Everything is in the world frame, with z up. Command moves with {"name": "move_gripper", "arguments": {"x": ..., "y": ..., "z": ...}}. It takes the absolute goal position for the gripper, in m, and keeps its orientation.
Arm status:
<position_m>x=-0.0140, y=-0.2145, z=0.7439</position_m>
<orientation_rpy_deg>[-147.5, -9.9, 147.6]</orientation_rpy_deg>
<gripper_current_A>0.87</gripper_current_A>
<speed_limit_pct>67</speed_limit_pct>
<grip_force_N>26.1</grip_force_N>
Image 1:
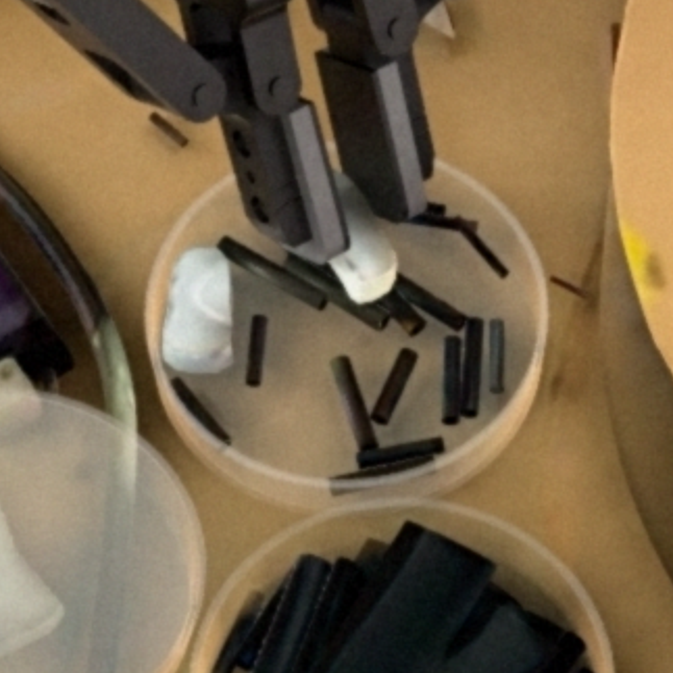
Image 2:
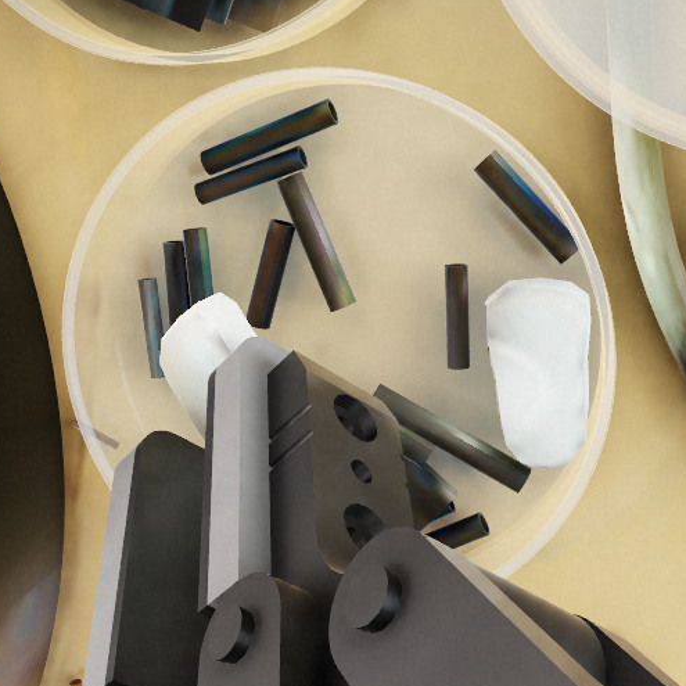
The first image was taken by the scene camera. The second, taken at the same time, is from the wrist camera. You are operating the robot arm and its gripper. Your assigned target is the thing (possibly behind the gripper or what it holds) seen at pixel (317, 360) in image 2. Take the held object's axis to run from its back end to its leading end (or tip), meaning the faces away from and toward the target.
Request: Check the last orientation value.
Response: [-147.5, -9.9, 147.6]

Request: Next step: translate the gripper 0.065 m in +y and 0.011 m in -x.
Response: {"name": "move_gripper", "arguments": {"x": -0.0250, "y": -0.1495, "z": 0.7439}}
